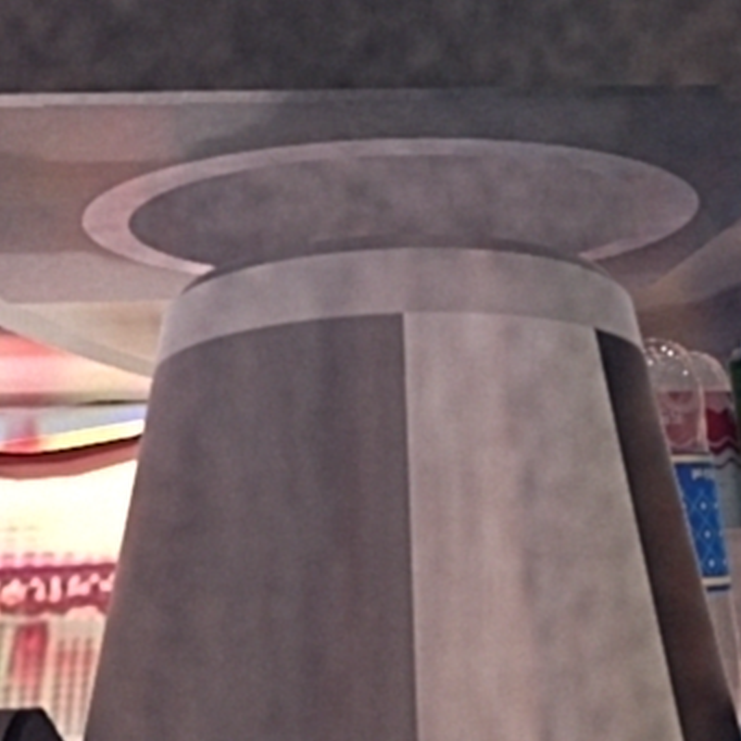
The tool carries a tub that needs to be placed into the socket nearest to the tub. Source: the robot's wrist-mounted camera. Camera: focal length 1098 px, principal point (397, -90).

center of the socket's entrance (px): (392, 228)
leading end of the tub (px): (397, 305)
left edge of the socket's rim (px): (133, 236)
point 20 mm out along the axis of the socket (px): (397, 417)
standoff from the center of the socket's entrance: 8.4 mm
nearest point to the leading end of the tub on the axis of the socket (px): (394, 304)
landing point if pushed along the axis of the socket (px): (395, 230)

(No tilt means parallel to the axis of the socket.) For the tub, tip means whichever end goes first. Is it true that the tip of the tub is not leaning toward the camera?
Yes

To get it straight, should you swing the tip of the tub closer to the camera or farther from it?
closer
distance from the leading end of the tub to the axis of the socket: 0.8 mm
